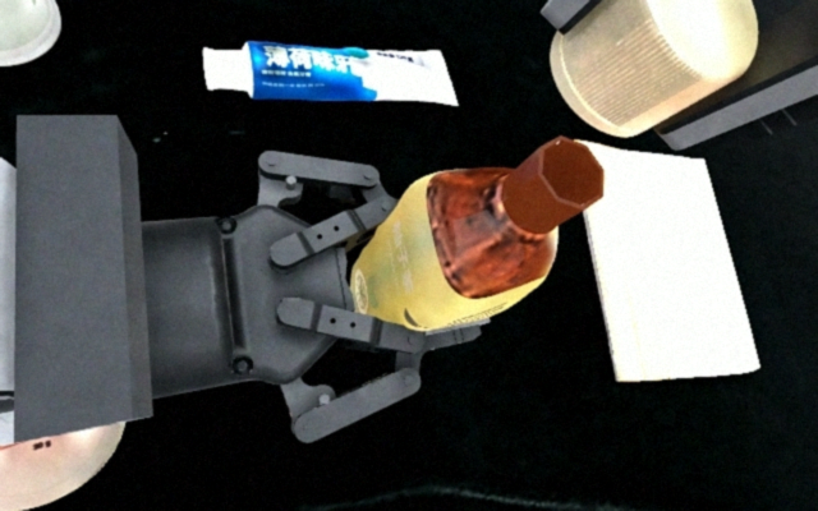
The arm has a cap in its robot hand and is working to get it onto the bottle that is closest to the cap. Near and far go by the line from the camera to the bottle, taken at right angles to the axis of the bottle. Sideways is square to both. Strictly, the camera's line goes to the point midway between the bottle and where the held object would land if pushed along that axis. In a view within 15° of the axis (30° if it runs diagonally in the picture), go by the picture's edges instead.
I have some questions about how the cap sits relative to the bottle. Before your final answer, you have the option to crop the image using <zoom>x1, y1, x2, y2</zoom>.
<zoom>300, 0, 770, 470</zoom>
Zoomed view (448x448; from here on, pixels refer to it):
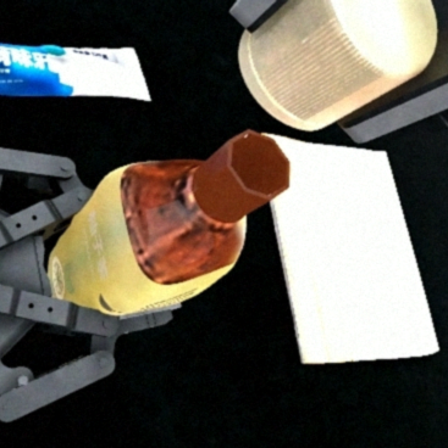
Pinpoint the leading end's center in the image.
[288, 72]
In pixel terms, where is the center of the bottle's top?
[259, 164]
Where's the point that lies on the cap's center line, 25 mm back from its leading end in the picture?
[386, 5]
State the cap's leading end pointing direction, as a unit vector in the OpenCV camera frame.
[-0.35, 0.15, 0.92]
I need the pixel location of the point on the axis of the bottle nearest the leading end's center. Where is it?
[339, 107]
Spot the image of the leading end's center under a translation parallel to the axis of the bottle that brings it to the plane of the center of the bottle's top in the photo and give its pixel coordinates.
[218, 137]
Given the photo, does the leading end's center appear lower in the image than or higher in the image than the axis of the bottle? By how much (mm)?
Higher, 14.6 mm
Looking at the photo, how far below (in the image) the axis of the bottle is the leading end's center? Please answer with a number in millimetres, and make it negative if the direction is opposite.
-14.6
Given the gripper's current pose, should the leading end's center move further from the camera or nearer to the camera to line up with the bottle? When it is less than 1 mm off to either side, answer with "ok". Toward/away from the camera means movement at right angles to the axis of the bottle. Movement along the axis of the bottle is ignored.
Further
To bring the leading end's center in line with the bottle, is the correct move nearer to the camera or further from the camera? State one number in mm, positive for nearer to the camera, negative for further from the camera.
-6.1
